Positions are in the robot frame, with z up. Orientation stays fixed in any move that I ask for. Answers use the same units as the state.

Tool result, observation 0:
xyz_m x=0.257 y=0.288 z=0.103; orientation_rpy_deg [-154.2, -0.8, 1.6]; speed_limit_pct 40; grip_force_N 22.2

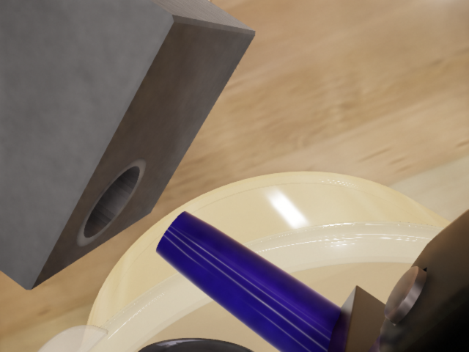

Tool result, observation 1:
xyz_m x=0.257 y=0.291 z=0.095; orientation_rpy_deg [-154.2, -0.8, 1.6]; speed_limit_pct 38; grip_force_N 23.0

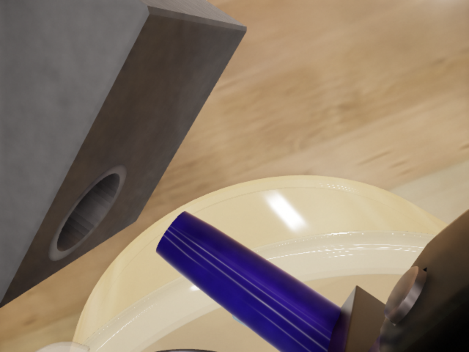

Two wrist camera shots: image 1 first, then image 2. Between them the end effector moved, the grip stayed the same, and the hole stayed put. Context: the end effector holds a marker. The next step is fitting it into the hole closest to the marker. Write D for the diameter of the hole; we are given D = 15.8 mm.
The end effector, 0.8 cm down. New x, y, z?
x=0.257 y=0.291 z=0.087
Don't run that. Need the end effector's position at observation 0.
x=0.257 y=0.288 z=0.103
